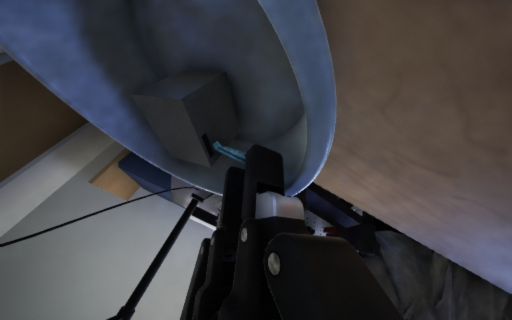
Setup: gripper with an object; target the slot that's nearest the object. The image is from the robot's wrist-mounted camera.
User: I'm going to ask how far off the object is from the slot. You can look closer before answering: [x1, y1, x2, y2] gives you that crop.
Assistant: [170, 100, 270, 200]
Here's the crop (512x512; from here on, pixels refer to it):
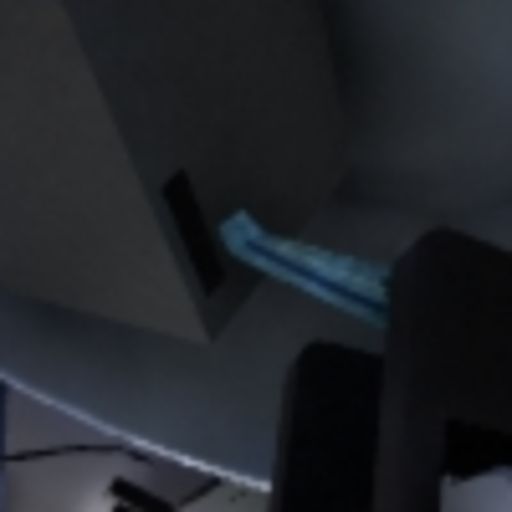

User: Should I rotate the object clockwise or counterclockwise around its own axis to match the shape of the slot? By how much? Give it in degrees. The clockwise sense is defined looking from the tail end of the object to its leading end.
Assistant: Counterclockwise, 4°

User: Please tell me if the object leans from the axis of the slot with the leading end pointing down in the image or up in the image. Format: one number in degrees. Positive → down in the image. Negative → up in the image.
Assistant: -10

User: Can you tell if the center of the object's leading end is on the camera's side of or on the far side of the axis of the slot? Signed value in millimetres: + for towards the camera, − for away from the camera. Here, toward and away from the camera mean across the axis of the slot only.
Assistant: -1.8
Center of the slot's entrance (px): x=196, y=236
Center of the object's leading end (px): x=222, y=230
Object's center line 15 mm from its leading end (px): x=308, y=267
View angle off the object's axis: 56°
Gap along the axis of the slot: 2.8 mm
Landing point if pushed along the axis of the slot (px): x=206, y=226
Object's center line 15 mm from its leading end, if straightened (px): x=313, y=249
